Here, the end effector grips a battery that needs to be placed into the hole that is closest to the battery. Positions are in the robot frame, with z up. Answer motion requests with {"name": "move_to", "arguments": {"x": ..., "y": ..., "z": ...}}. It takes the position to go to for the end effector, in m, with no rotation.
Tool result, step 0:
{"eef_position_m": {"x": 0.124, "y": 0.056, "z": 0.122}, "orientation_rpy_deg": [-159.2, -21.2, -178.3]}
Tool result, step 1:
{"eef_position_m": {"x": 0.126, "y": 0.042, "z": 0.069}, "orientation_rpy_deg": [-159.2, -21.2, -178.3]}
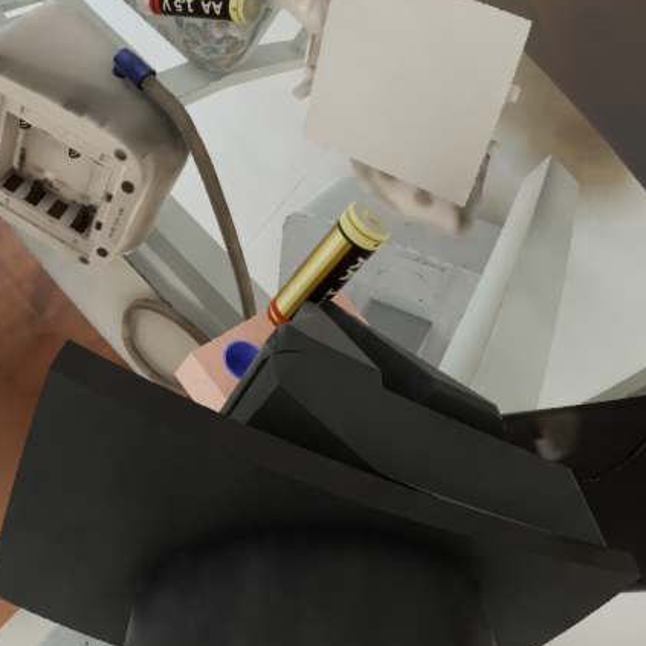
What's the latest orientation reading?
[-159.2, -21.2, -178.3]

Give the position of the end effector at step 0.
{"x": 0.124, "y": 0.056, "z": 0.122}

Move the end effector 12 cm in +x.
{"name": "move_to", "arguments": {"x": 0.246, "y": 0.042, "z": 0.069}}
